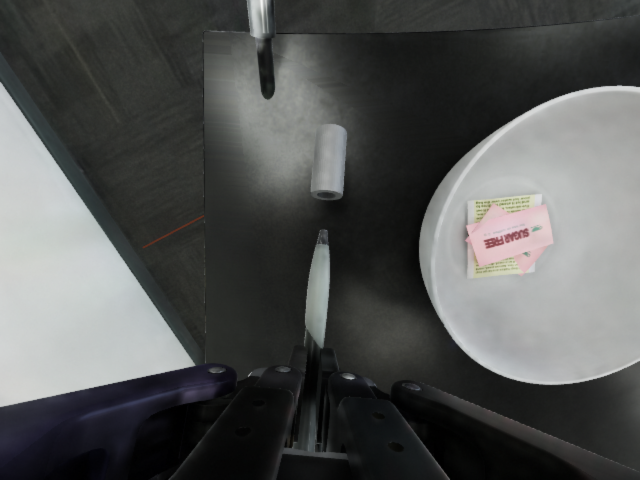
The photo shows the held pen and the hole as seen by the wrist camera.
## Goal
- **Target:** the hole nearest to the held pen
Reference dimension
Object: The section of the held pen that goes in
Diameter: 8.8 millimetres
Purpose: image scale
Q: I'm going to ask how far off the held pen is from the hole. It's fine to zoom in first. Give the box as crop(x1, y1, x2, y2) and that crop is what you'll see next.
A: crop(280, 170, 410, 300)
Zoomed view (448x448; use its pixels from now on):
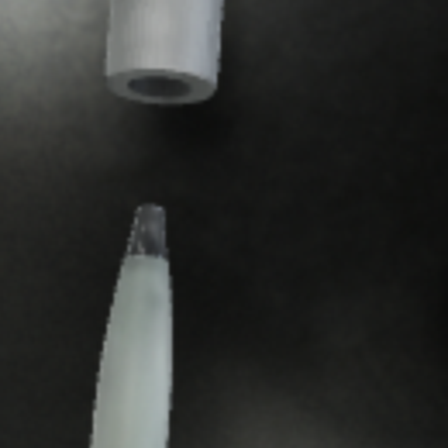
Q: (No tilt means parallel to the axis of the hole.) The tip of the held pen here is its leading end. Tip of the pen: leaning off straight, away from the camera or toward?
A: Away
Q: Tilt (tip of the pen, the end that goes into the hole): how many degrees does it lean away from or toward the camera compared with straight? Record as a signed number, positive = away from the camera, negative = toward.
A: 6°
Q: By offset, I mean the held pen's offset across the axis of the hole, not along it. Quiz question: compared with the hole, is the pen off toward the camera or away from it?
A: Toward it
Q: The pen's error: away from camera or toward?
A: Toward the camera.
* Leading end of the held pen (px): [151, 207]
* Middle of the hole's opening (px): [160, 87]
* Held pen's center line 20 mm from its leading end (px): [139, 336]
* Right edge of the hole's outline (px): [193, 89]
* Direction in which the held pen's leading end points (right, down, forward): [0.09, -0.97, 0.24]
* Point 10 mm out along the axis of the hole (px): [155, 146]
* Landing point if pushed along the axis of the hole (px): [161, 76]
